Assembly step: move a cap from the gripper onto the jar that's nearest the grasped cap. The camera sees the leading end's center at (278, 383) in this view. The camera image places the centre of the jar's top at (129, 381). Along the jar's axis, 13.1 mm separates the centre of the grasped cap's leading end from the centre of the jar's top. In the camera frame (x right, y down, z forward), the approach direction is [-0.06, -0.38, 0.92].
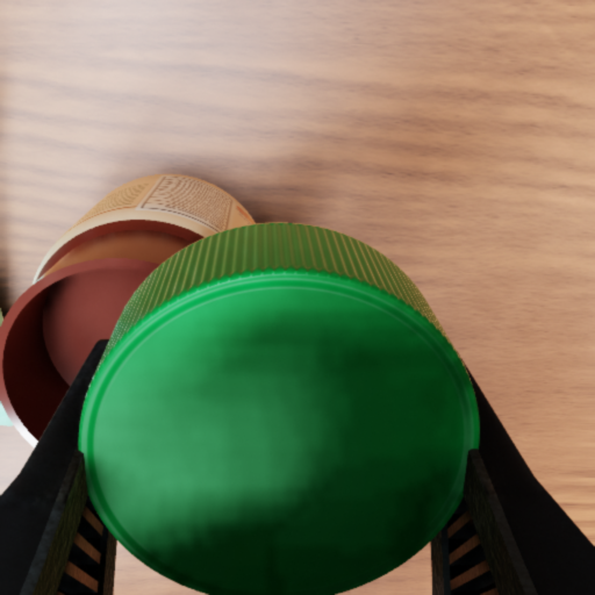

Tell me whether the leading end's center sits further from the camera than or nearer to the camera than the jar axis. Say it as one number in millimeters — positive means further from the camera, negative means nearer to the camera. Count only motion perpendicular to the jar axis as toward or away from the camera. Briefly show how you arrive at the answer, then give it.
Leading end at (278, 383), jar at (129, 381)
Gap along the axis ≈ 13.1 mm
Pushed straight on, it lands at (276, 352)
Its miss has a component of 52.2 px nearer to the camera
Scale that way ≈ 3.91 px/mm
Offset = 52.2 / 3.91 = 13.4 mm
Final answer: -13.4
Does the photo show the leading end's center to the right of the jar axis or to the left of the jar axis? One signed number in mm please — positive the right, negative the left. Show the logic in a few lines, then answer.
Leading end at (278, 383), jar at (129, 381)
Gap along the axis ≈ 13.1 mm
Pushed straight on, it lands at (276, 352)
Its miss has a component of 140.1 px to the right
Scale that way ≈ 4.49 px/mm
Offset = 140.1 / 4.49 = 31.2 mm
Final answer: 31.2
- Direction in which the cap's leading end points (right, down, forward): [-0.06, -0.38, 0.92]
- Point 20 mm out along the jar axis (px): (107, 434)
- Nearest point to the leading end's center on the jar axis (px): (115, 414)
